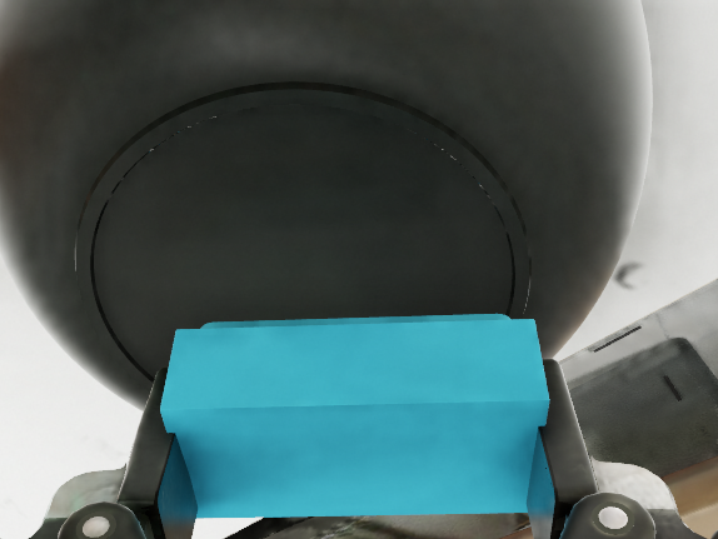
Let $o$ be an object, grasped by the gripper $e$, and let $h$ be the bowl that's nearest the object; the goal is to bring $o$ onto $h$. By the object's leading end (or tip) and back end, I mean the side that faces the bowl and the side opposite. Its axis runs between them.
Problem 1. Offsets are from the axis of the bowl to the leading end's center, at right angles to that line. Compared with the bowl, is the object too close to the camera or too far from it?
Too close
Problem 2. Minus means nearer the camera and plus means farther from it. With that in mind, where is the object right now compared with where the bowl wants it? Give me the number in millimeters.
-0.6 mm
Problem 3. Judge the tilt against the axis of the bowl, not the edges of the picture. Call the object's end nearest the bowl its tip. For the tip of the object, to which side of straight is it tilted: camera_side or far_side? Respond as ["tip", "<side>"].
["tip", "camera_side"]
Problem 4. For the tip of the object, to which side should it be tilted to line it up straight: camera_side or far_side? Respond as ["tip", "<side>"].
["tip", "far_side"]
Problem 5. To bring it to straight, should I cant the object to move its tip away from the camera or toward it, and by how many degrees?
Tip away from the camera, 2°
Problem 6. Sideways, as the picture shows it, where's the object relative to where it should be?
Too far right
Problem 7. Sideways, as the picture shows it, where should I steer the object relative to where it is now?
Further left
